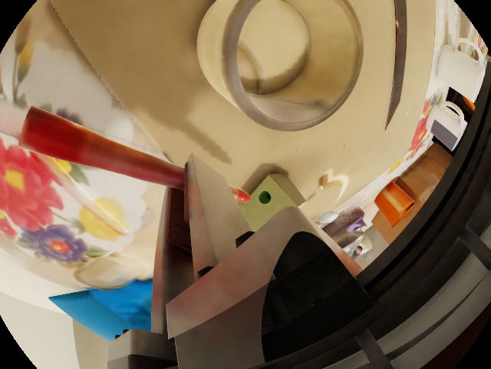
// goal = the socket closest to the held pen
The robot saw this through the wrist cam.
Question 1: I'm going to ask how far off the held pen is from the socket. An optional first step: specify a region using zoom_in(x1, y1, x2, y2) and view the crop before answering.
zoom_in(210, 150, 310, 250)
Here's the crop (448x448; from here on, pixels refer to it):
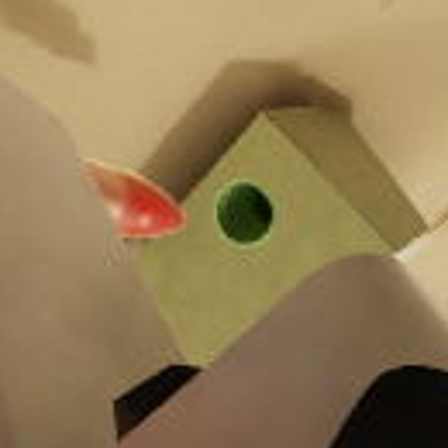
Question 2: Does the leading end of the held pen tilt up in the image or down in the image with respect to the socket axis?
down
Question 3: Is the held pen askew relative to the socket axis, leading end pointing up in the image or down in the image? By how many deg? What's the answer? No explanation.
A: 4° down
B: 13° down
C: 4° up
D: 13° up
B
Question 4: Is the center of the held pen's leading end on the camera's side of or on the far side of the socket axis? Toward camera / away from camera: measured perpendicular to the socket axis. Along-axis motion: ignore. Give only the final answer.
camera's side
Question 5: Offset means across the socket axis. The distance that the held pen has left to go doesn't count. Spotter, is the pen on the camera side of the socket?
Yes
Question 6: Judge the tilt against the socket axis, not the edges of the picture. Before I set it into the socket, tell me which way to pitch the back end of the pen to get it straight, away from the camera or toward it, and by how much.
Away from the camera by 9°
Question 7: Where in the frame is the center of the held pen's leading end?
(175, 219)
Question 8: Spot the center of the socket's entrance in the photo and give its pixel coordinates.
(244, 213)
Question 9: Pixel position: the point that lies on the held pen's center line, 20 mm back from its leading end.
(125, 205)
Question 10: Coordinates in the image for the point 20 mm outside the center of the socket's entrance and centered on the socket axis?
(202, 228)
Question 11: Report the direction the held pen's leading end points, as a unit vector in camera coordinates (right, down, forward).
[0.43, 0.19, 0.89]
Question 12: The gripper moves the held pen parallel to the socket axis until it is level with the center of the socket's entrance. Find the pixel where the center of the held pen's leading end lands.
(246, 198)
